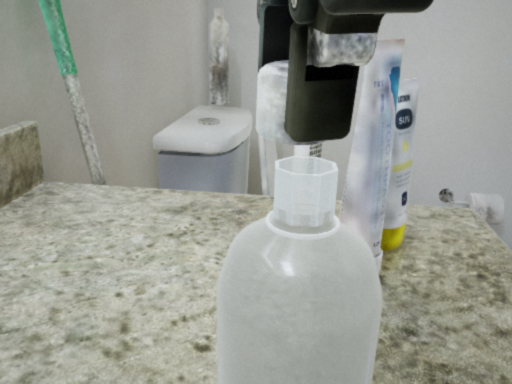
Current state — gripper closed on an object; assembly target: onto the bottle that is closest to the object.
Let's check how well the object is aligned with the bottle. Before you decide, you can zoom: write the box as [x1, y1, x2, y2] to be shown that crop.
[220, 70, 360, 210]
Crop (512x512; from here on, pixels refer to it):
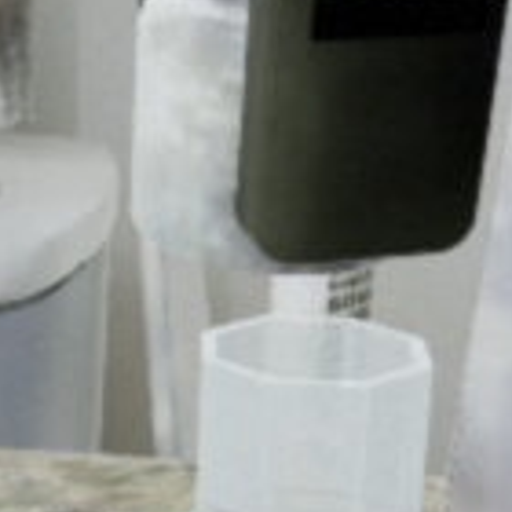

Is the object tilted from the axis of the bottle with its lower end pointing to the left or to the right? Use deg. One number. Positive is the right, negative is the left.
-1

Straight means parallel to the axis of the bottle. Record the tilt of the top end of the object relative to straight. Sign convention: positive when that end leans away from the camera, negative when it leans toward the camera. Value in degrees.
-10°

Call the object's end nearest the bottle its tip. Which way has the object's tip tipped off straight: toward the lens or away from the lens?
Away from the lens, by 10°.

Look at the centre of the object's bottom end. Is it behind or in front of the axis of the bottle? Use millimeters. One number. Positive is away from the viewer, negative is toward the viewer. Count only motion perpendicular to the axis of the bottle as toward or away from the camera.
11

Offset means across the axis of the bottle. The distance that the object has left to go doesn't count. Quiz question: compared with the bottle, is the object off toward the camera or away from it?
Away from it
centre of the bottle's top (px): [314, 347]
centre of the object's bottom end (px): [272, 215]
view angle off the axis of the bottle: 73 deg
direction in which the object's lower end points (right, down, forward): [-0.04, 0.86, 0.50]
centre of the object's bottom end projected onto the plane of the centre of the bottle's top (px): [266, 312]
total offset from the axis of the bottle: 12 mm
